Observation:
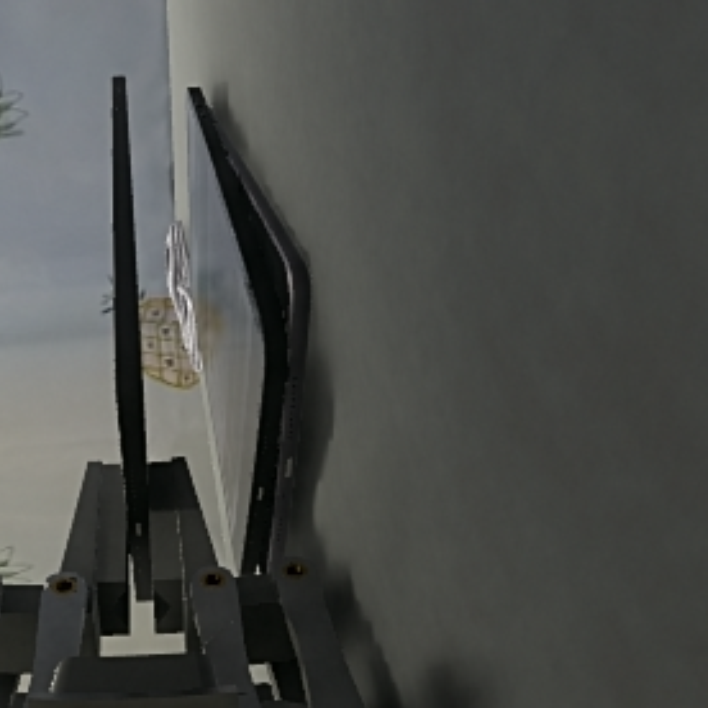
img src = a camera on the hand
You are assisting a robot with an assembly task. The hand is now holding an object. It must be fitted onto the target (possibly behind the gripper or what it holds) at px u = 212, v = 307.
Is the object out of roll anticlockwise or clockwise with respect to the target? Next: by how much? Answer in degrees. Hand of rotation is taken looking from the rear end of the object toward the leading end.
2.7 deg clockwise
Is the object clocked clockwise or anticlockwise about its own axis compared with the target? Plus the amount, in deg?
2.7 deg clockwise
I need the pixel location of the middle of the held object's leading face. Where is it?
(139, 314)
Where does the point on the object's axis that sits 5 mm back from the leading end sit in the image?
(127, 315)
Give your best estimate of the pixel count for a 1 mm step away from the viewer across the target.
0.3
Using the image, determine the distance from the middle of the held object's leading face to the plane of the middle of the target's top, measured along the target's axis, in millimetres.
31.1
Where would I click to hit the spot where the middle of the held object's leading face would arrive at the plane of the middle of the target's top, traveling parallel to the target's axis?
(217, 308)
